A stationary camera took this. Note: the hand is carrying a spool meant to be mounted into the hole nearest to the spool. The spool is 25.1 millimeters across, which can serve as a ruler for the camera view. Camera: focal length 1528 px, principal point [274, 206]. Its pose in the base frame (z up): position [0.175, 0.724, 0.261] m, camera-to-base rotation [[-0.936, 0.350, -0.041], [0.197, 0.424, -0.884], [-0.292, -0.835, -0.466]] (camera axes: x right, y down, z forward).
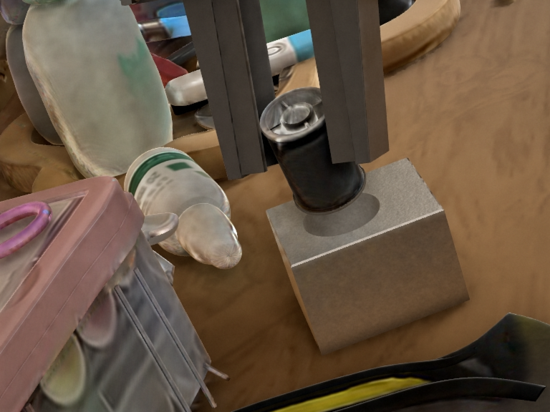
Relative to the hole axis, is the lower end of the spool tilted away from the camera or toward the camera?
Away
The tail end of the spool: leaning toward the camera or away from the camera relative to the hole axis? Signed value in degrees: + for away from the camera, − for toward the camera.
-12
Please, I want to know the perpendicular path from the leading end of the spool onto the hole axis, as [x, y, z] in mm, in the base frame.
[-1.0, -0.3, 0.0]
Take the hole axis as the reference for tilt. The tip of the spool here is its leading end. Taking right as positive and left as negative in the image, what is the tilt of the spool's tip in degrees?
5°
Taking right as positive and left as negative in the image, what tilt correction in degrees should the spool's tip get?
-5°
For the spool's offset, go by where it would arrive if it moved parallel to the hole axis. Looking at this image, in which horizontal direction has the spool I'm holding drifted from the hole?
To the left.
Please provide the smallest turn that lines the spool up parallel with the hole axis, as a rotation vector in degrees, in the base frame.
[11, -6, 0]
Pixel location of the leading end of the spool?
[329, 187]
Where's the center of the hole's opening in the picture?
[341, 214]
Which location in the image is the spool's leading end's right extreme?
[365, 173]
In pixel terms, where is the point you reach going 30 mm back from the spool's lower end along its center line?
[299, 120]
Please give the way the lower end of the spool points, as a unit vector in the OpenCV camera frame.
[0.34, 0.70, 0.63]
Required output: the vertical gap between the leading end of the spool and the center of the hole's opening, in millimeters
10.8 mm
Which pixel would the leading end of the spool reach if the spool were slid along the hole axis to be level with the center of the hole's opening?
[338, 215]
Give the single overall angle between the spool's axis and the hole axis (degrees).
13 degrees
